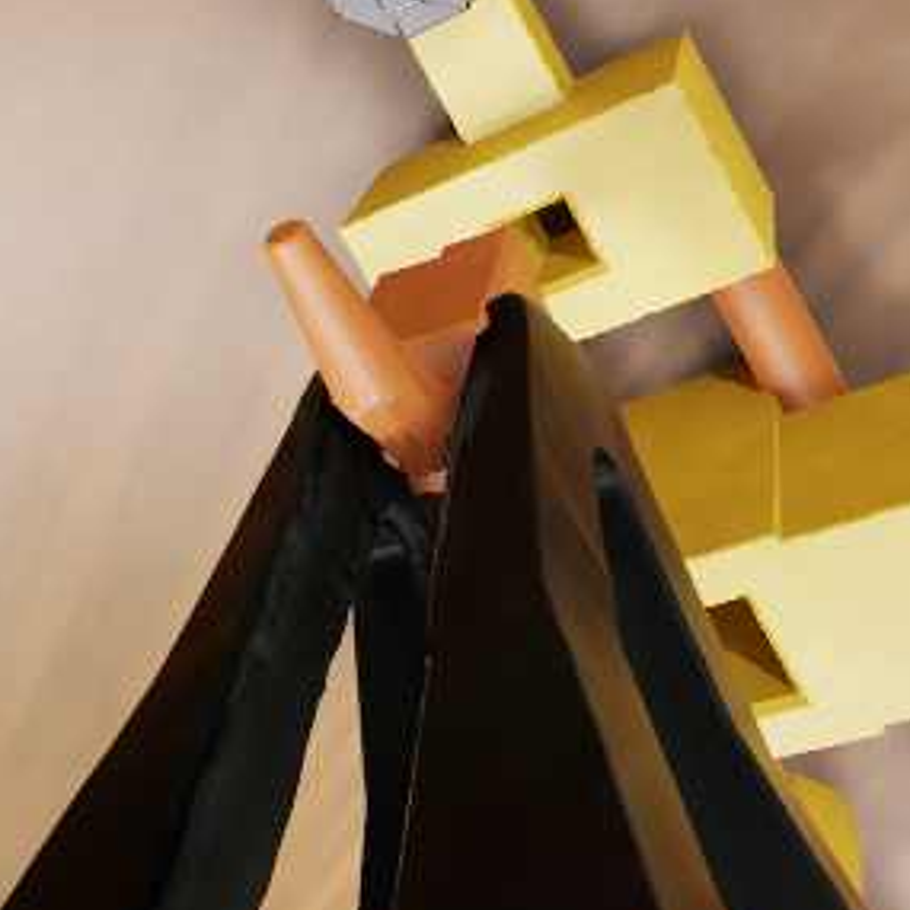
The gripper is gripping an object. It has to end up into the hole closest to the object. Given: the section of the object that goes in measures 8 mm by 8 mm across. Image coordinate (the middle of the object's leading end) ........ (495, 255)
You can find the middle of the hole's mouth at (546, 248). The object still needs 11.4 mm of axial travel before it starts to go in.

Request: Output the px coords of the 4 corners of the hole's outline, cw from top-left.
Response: (490, 228), (564, 196), (604, 268), (529, 298)

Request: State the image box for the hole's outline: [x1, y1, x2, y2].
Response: [490, 196, 604, 298]

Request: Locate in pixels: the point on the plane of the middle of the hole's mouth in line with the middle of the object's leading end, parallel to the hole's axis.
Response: (513, 212)

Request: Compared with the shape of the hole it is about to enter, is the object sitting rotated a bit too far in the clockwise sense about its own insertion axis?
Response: Yes

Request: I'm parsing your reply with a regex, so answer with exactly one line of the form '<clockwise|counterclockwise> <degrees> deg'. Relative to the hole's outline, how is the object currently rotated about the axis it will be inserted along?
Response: clockwise 5 deg

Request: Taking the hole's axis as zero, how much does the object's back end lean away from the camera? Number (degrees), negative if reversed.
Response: 2

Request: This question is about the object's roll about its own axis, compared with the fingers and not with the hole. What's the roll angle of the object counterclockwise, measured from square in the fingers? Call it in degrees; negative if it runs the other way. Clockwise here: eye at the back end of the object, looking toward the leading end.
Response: -4

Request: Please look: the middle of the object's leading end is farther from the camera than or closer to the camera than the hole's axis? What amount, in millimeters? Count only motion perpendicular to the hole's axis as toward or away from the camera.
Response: 3 mm closer

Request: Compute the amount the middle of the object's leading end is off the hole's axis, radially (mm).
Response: 6
